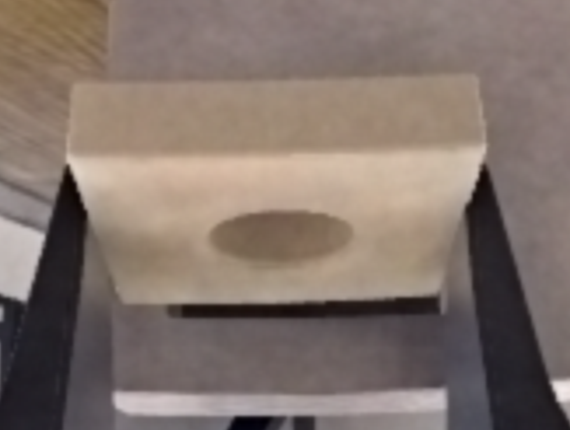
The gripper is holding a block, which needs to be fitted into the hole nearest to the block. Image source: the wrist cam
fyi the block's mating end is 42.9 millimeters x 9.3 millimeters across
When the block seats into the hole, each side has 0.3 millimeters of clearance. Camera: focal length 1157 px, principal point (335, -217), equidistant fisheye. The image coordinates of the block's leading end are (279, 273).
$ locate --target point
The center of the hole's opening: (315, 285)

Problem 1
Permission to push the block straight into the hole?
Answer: No. Tilt the block's rear end 9 deg toward the bottom of the picture, pivoting on its leading end. Shift the block 5.3 mm right and 1.0 mm toward the top of the picture. Then push it straight in.
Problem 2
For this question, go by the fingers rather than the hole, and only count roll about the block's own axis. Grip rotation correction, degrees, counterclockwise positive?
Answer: -2°
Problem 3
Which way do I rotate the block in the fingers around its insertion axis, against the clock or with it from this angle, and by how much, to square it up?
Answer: With the clock, 2°
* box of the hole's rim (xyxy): [166, 248, 466, 317]
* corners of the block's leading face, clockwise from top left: (121, 243), (433, 235), (439, 297), (120, 306)
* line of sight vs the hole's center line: 11 deg
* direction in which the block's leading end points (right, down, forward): [-0.04, 0.71, 0.71]
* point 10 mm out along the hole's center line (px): (317, 272)
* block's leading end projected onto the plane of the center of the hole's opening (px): (279, 290)
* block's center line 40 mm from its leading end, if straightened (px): (278, 197)
